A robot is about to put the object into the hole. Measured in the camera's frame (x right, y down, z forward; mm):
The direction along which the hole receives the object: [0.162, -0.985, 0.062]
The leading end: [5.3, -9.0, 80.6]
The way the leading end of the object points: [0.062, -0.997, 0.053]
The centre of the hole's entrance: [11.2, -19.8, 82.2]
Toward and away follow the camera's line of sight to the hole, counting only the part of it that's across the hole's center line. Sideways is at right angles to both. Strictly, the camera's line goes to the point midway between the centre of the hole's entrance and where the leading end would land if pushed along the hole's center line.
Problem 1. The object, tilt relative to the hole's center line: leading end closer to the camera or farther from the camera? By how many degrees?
0.9° closer
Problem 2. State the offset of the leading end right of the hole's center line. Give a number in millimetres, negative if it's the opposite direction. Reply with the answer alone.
-4.0
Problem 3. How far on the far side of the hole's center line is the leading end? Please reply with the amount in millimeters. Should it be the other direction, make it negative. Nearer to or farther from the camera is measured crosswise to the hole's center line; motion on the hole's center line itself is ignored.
-1.2
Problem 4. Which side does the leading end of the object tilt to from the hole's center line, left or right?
left
